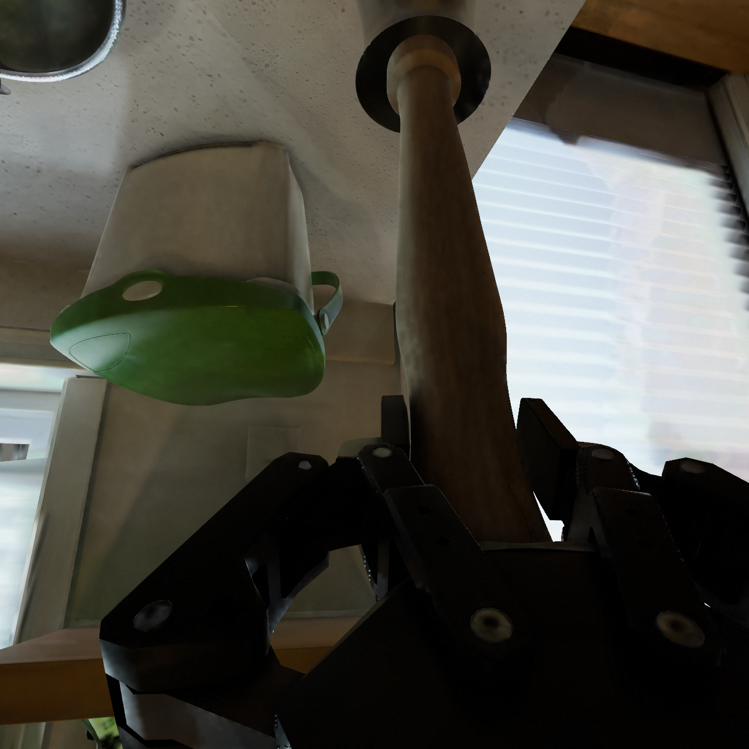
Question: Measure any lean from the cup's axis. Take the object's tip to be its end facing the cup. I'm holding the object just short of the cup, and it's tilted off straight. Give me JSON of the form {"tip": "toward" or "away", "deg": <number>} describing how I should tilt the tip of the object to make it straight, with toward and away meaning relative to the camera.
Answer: {"tip": "toward", "deg": 14}
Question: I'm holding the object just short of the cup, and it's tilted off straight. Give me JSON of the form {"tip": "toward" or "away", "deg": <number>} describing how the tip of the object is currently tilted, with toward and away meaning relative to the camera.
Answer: {"tip": "away", "deg": 14}
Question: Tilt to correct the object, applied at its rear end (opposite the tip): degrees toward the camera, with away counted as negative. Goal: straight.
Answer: -14°
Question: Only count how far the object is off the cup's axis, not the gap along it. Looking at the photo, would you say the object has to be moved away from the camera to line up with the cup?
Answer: Yes
